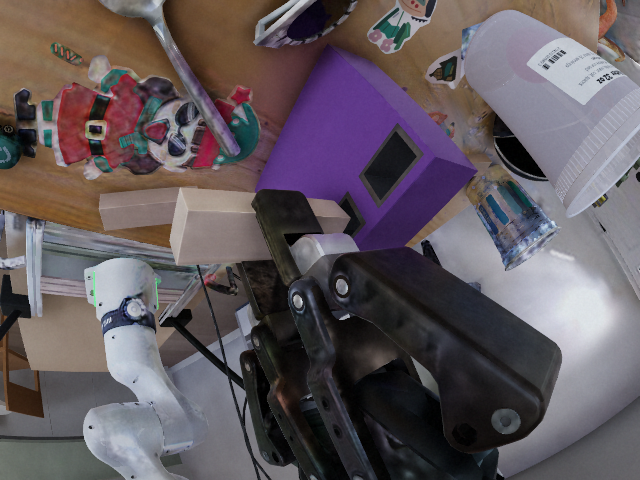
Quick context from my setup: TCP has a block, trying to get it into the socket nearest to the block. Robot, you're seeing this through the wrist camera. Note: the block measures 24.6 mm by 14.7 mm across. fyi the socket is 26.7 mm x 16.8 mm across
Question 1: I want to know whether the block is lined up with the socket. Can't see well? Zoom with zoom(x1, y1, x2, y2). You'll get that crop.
zoom(150, 90, 430, 370)
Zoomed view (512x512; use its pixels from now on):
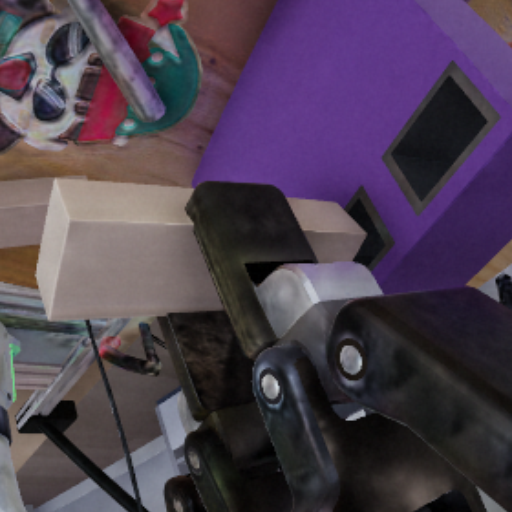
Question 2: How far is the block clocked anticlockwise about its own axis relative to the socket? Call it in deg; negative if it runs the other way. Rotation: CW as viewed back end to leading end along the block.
14
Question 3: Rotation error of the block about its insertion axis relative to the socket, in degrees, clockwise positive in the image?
-14
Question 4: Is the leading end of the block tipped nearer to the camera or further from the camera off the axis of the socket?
further
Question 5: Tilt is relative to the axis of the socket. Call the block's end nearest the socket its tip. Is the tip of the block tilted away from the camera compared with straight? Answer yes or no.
yes
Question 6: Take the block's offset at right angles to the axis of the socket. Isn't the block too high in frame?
No
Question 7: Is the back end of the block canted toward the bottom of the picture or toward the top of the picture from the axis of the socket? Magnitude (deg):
1° up
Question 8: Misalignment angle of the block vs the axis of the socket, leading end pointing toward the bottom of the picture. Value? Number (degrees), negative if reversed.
1
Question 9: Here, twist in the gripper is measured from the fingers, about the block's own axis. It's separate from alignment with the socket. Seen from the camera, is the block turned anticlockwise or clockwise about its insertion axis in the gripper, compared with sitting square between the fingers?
Anticlockwise
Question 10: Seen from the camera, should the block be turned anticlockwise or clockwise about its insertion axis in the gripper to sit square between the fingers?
Clockwise
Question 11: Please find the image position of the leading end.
(331, 254)
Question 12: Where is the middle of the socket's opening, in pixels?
(347, 251)
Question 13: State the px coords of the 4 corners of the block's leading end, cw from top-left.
(336, 201), (368, 234), (326, 307), (299, 272)
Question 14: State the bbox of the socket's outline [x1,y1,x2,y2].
[314, 197, 385, 303]
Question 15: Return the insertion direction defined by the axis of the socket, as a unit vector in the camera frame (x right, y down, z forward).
[0.82, -0.03, 0.58]
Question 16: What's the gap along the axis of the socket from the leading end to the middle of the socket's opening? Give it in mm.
7 mm
